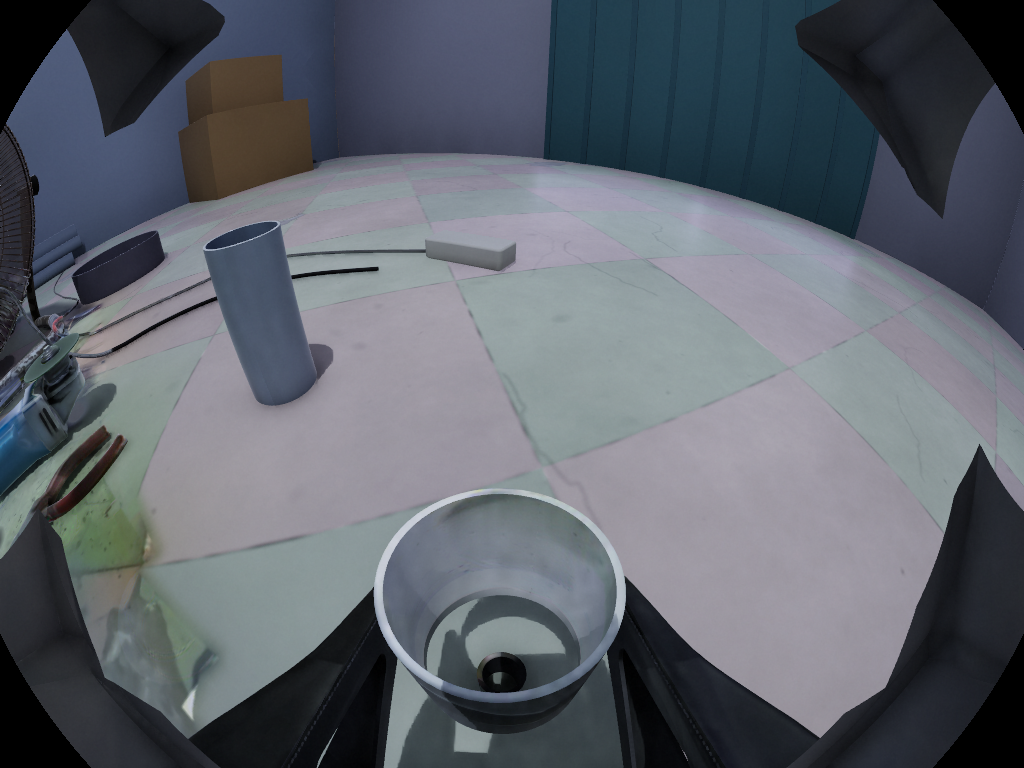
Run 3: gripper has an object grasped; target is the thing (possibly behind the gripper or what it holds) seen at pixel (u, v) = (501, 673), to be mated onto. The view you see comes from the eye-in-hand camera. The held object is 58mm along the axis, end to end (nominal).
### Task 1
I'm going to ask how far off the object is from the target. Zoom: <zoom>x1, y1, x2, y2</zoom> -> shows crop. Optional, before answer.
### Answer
<zoom>390, 498, 660, 768</zoom>
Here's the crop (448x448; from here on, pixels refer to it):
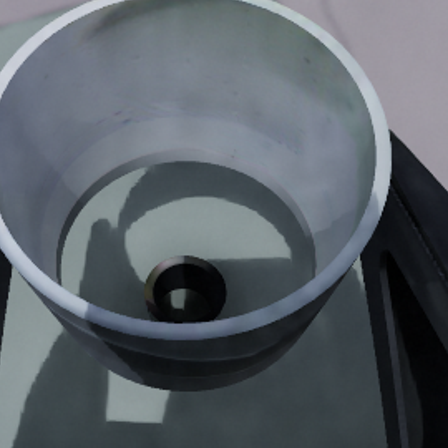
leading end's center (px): [186, 266]
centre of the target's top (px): [185, 291]
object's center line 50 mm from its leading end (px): [182, 163]
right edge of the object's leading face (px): [321, 261]
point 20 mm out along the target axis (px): [186, 275]
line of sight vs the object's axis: 17°
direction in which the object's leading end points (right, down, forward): [-0.01, 0.84, 0.54]
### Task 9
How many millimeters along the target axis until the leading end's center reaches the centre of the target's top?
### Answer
Can't tell exactly when looking along the axis: roughly 13 to 30 mm. A side view would settle it.
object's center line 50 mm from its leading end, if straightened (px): [190, 193]
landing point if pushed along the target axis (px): [185, 280]
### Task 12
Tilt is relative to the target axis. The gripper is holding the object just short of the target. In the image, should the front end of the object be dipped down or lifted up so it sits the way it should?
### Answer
up
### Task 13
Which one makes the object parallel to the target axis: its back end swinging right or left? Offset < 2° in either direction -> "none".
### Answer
none
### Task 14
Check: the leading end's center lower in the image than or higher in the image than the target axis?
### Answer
higher
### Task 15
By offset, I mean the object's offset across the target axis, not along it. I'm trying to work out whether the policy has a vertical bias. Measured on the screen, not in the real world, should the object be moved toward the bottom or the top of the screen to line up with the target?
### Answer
Bottom
